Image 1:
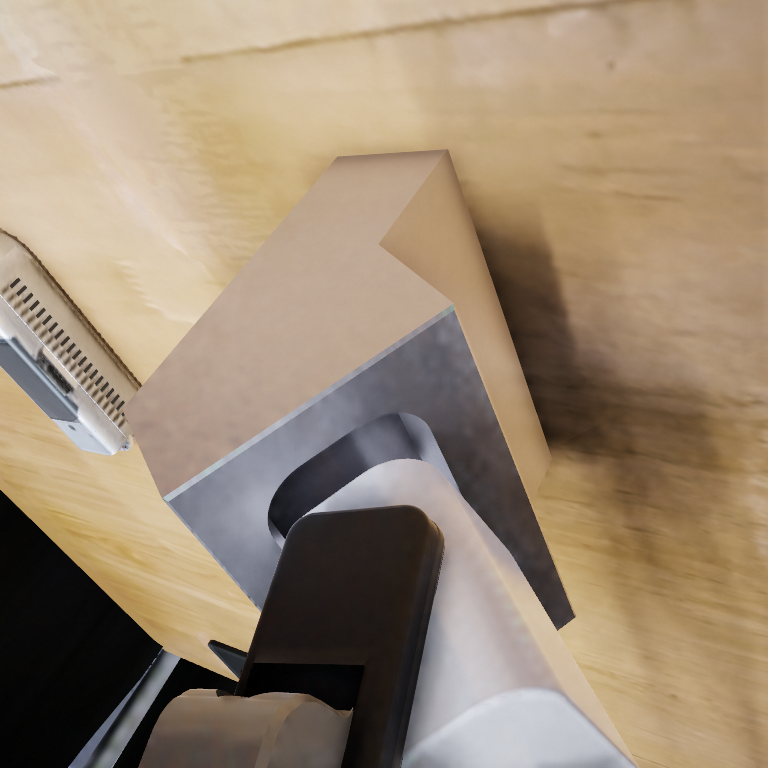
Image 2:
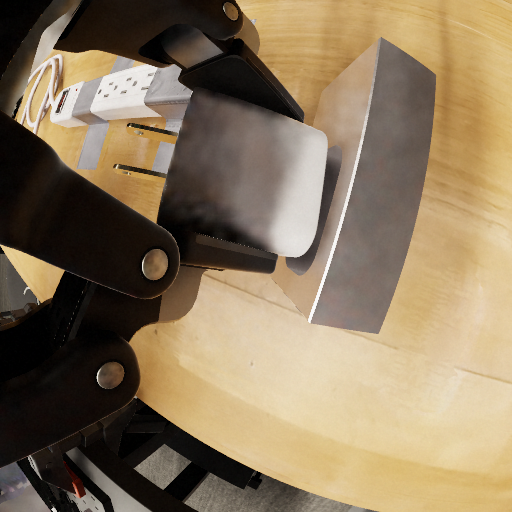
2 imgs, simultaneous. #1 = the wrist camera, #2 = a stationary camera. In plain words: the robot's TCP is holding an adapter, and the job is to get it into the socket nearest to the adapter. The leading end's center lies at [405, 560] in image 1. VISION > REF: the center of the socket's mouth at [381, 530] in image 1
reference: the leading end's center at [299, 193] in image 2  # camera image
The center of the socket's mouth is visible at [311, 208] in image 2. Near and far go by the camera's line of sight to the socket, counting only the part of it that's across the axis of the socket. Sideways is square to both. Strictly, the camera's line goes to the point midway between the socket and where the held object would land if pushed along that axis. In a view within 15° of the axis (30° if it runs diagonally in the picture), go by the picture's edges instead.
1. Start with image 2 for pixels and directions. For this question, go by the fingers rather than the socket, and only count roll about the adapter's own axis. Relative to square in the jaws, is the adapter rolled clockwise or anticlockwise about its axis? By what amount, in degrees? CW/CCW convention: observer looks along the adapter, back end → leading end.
1.4° anticlockwise
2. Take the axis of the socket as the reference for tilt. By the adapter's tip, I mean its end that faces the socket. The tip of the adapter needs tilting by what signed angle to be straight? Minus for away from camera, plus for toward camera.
+10.0°
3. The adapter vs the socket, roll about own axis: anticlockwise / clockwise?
anticlockwise
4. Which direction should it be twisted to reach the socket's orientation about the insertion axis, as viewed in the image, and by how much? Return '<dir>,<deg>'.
clockwise,10.1
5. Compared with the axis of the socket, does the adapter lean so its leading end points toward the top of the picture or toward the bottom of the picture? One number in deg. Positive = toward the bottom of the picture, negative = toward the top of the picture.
-0.9
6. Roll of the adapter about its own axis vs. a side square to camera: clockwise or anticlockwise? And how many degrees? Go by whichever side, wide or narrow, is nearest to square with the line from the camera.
18.7° anticlockwise
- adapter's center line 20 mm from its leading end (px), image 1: [450, 658]
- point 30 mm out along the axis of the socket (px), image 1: [481, 664]
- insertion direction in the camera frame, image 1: [-0.46, -0.48, 0.75]
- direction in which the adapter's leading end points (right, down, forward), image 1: [-0.30, -0.54, 0.79]
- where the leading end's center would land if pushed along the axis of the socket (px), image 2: [313, 198]
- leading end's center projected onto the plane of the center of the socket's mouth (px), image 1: [391, 541]
